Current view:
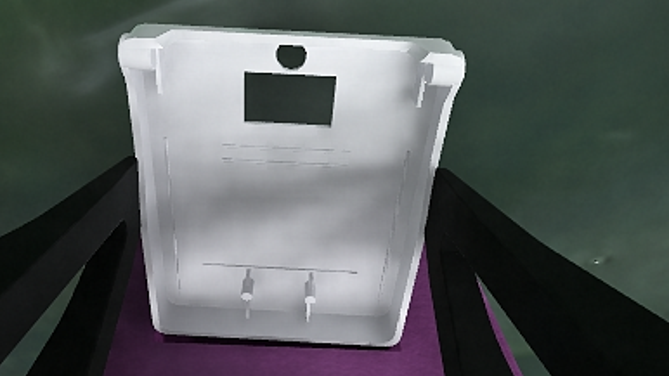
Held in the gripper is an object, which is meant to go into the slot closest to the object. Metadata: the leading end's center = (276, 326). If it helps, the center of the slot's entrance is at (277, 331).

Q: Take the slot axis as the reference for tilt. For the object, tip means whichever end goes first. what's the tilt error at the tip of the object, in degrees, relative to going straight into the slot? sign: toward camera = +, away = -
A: -4°
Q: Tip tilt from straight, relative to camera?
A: 4° away from the camera.
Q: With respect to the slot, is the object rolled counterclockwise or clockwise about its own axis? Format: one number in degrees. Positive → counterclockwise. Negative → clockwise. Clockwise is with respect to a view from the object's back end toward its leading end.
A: -1
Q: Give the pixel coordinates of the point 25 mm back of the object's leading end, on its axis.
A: (280, 263)
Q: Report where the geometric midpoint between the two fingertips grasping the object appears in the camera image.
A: (284, 182)
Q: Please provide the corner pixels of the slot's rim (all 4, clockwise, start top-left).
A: (161, 311), (394, 320), (401, 351), (152, 342)
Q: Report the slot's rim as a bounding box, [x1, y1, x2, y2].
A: [152, 311, 401, 351]
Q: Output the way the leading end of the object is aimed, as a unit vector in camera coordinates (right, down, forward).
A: [-0.04, 0.87, 0.49]
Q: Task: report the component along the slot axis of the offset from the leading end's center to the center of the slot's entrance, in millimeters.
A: 0.9
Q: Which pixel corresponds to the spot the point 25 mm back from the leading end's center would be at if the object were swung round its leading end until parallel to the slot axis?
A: (280, 258)
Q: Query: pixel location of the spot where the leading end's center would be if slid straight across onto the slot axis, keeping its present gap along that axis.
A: (278, 328)
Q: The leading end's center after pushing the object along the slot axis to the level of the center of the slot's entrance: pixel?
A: (276, 328)
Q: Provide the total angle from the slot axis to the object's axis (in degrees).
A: 4
